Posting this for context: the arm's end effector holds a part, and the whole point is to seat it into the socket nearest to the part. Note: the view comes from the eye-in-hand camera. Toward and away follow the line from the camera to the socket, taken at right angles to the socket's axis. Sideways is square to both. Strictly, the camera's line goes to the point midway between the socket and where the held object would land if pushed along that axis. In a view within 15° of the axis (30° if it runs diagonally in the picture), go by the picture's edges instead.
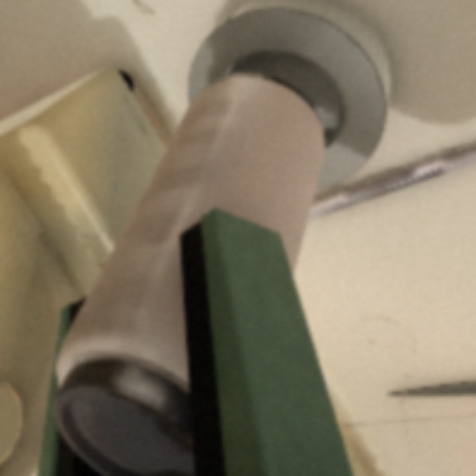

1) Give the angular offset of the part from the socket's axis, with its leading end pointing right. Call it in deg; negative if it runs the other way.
-5
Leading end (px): (256, 125)
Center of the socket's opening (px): (279, 105)
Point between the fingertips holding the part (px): (162, 274)
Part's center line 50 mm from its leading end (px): (226, 200)
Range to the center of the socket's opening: 23.5 cm
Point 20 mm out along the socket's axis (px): (268, 125)
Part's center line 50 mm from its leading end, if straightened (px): (216, 192)
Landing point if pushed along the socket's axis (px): (270, 102)
